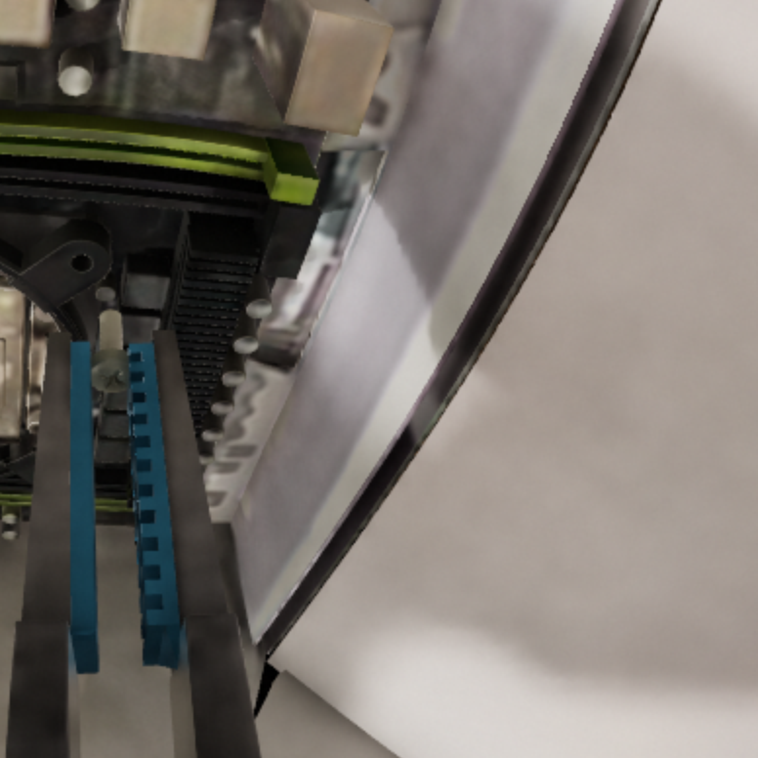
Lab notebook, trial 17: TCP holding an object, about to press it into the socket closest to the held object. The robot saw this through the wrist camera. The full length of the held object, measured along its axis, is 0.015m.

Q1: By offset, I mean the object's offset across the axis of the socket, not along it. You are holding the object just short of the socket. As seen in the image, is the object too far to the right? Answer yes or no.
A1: Yes
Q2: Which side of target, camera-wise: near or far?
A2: Near.
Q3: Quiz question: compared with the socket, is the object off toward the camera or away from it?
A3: Toward it
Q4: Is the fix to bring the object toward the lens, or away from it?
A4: Away from the lens, 2 mm.
